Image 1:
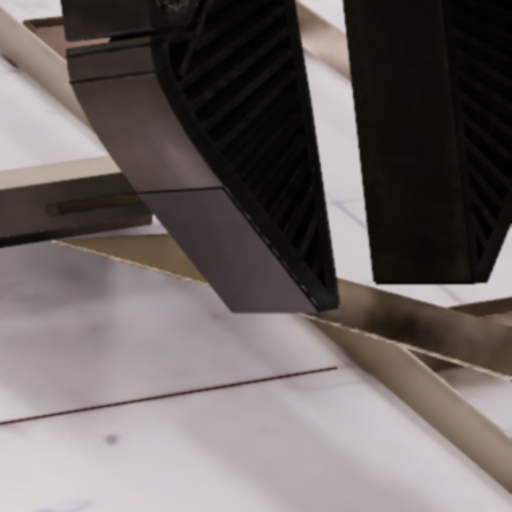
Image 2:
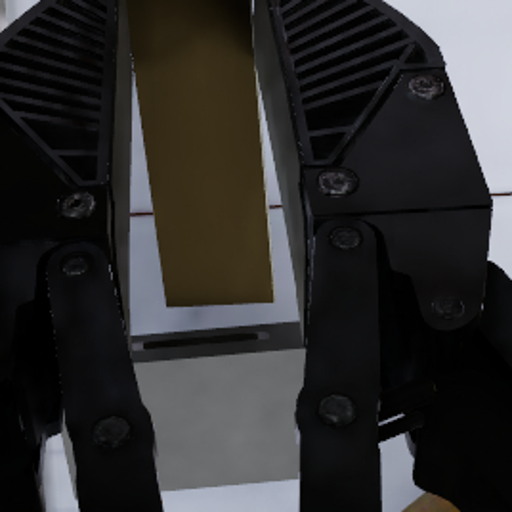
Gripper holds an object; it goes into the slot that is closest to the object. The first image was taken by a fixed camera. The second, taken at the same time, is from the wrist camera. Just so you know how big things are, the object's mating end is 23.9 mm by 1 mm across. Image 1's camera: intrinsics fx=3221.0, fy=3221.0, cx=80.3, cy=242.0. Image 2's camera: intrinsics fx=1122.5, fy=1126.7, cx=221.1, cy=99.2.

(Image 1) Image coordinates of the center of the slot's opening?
(120, 199)
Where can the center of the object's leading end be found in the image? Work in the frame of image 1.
(112, 238)
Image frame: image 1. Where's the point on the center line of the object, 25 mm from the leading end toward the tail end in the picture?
(193, 262)
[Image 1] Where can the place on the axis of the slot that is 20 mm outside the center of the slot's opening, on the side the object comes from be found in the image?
(181, 201)
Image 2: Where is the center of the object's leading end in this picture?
(221, 304)
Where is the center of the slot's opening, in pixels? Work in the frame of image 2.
(200, 340)
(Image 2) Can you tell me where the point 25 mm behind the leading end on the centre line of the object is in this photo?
(210, 206)
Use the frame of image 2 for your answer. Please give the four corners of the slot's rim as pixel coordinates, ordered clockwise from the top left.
(143, 342), (258, 332), (258, 339), (143, 349)
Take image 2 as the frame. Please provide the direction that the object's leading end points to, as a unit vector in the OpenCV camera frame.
[0.09, 0.88, 0.46]
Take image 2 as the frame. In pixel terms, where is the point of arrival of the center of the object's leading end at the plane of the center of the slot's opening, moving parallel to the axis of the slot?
(222, 318)
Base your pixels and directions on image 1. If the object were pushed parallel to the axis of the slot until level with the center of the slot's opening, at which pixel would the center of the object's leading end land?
(99, 237)
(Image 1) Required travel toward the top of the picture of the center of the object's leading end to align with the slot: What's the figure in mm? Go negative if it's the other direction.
+6.6
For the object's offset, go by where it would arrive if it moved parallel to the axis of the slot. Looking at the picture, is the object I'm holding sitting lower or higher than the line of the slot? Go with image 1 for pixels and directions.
lower
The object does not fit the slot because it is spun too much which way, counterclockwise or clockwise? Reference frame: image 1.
clockwise
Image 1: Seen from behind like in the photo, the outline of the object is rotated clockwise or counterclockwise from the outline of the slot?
clockwise
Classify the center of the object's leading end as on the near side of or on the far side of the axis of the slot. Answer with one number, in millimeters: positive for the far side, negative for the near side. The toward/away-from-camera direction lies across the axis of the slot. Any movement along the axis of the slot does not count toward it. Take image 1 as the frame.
-4.0
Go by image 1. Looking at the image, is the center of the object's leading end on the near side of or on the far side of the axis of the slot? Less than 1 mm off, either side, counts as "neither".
near side
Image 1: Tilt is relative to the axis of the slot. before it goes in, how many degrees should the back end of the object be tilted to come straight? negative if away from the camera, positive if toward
+3°
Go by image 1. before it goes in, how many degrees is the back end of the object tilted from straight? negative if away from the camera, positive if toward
-3°
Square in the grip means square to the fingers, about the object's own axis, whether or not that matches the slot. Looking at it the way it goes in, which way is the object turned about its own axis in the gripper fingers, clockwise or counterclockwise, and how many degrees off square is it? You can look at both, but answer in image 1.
5° clockwise
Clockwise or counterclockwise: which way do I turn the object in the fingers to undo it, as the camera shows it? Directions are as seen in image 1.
counterclockwise
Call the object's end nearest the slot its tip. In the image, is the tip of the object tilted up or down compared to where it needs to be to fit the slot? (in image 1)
up
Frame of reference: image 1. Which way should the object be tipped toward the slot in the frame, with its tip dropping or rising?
dropping
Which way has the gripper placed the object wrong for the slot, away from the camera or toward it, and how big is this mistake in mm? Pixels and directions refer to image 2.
Away from the camera, 5.8 mm.
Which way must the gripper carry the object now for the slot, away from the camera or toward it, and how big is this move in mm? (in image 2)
Toward the camera, 5.8 mm.
